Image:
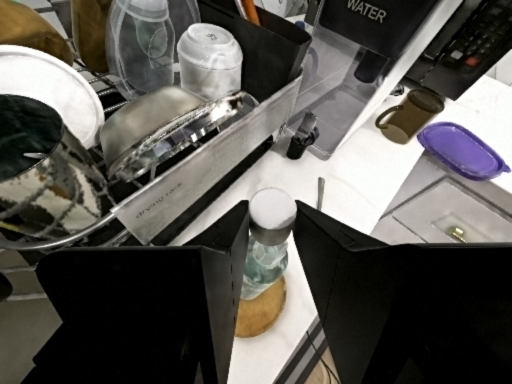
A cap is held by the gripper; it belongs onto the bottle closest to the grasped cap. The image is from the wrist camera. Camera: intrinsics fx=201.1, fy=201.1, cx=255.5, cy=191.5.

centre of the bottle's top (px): (274, 243)
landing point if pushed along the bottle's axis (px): (264, 236)
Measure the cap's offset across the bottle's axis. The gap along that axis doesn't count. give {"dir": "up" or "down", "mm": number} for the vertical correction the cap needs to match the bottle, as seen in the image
{"dir": "down", "mm": 4.2}
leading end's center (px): (270, 225)
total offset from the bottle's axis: 7.4 mm
